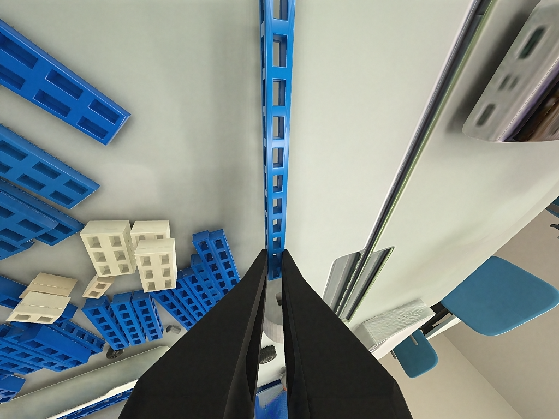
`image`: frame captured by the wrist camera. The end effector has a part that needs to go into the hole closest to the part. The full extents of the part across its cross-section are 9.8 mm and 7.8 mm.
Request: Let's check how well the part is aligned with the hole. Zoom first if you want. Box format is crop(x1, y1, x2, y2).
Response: crop(210, 210, 320, 320)
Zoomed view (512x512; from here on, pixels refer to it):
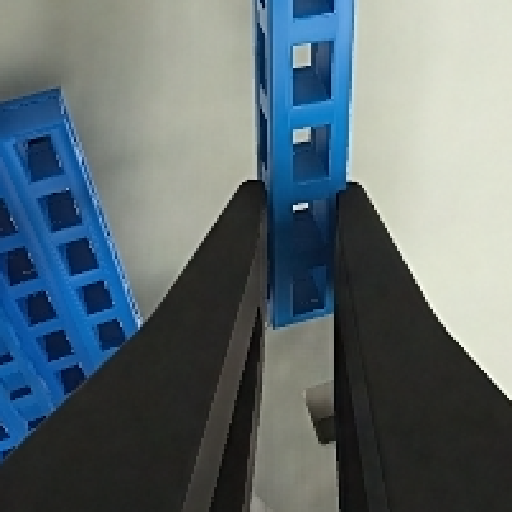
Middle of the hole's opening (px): (343, 405)
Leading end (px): (300, 299)
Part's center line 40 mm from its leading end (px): (302, 60)
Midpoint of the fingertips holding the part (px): (301, 216)
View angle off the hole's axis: 27 degrees
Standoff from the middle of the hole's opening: 29.7 mm
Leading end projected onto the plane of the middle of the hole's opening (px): (299, 406)

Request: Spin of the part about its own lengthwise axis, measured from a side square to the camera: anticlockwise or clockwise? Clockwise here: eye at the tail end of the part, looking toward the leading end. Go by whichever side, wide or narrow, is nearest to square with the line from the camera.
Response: Anticlockwise

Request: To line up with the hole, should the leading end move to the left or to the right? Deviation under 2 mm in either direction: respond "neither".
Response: Right

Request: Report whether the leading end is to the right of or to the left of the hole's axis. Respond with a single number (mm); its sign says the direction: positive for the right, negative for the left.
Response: -7.1

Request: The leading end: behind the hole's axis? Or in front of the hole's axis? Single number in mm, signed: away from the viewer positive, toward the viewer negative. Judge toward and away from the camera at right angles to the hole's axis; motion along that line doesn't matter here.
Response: -0.4

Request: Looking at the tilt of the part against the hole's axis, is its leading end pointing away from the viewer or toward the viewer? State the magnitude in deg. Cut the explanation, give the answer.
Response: Toward, 8 degrees

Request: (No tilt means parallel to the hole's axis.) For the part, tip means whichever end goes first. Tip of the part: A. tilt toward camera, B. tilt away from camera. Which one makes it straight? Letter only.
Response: B

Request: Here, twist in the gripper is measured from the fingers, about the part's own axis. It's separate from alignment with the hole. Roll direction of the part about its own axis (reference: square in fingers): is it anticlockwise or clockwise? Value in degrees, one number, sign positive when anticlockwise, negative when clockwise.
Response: 19
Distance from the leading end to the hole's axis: 7.1 mm
